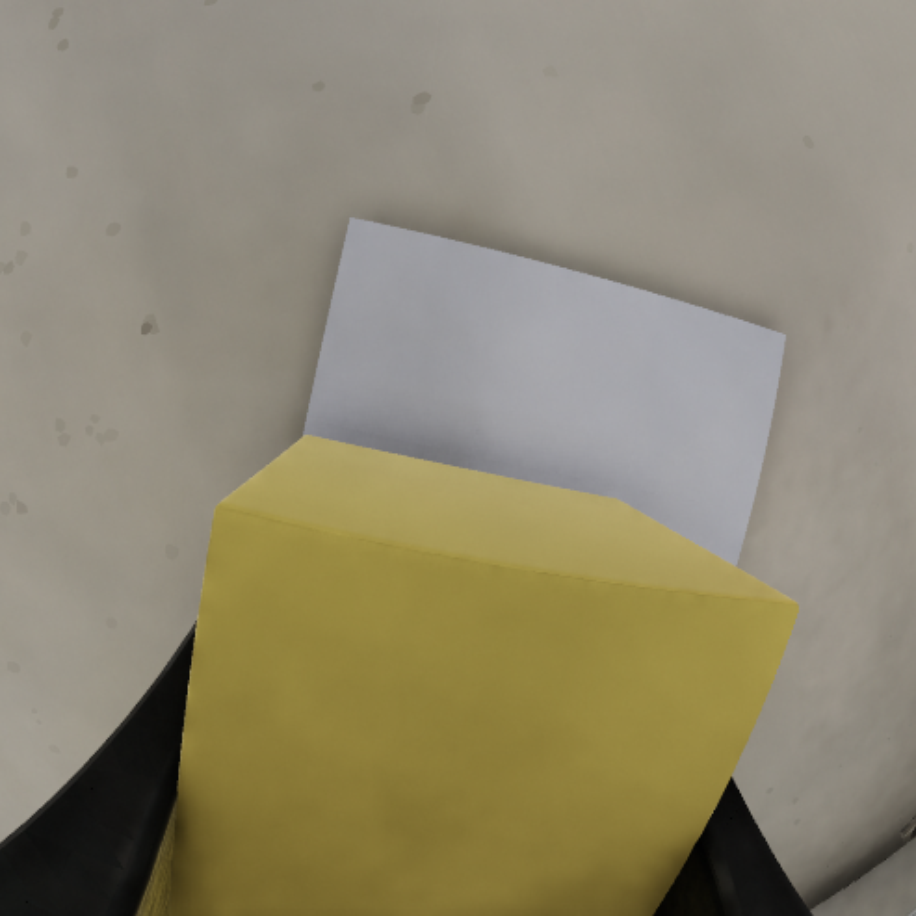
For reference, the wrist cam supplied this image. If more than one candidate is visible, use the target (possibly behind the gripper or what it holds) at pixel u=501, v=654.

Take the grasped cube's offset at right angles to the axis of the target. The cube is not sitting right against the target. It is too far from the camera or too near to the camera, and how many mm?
Too near to the camera, by 21.4 mm.
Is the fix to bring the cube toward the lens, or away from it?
Away from the lens, 21.4 mm.
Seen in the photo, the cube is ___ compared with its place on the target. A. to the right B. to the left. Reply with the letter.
B
